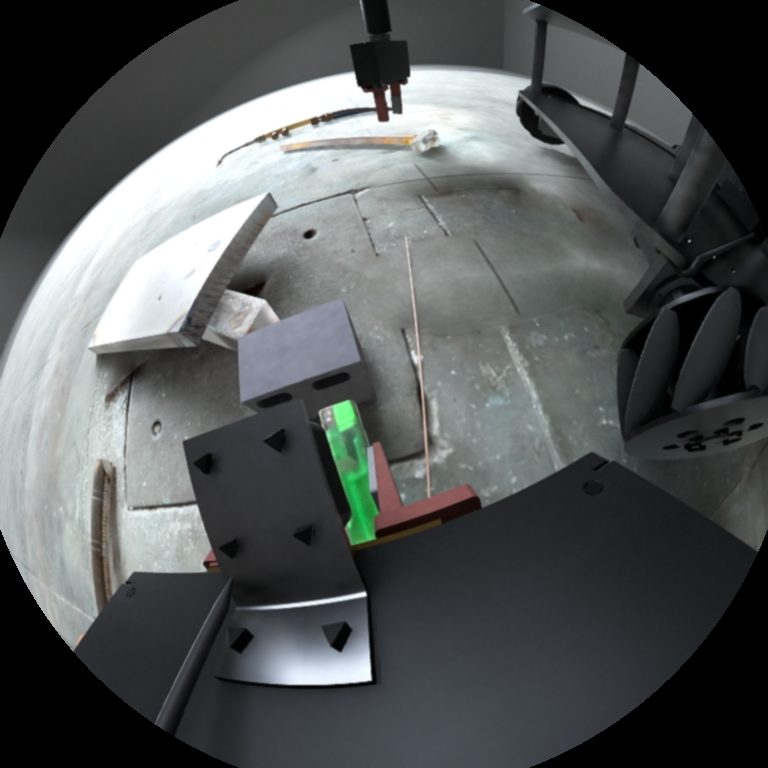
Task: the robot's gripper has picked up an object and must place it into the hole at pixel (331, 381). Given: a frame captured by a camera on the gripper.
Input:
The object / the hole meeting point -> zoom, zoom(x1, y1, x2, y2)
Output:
zoom(140, 290, 460, 610)
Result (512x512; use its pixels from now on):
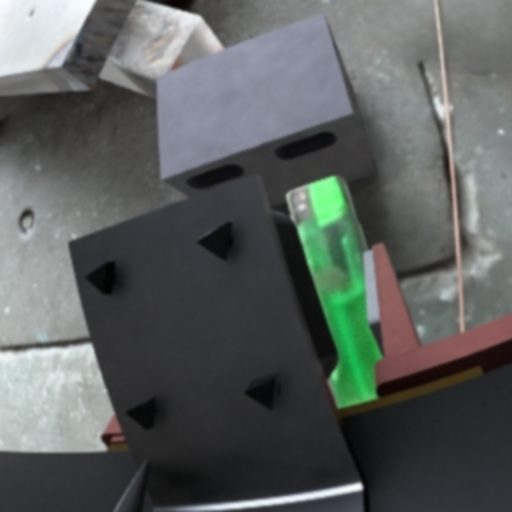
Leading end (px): x=316, y=189
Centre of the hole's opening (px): x=305, y=146
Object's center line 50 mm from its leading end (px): x=353, y=326
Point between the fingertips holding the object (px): x=340, y=286
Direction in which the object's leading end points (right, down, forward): [-0.30, -0.83, 0.48]
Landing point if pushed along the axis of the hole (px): x=301, y=127
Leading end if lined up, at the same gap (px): x=319, y=203

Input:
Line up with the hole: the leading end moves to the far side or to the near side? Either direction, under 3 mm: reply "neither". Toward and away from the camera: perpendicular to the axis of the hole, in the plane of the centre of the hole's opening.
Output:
Far side

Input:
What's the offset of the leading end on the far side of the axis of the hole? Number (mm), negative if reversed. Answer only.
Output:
-16

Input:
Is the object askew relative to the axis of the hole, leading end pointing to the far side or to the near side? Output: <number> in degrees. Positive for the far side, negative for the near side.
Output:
5

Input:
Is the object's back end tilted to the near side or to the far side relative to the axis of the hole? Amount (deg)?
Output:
Near side, 5°
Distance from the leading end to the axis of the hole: 16 mm
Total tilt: 5°
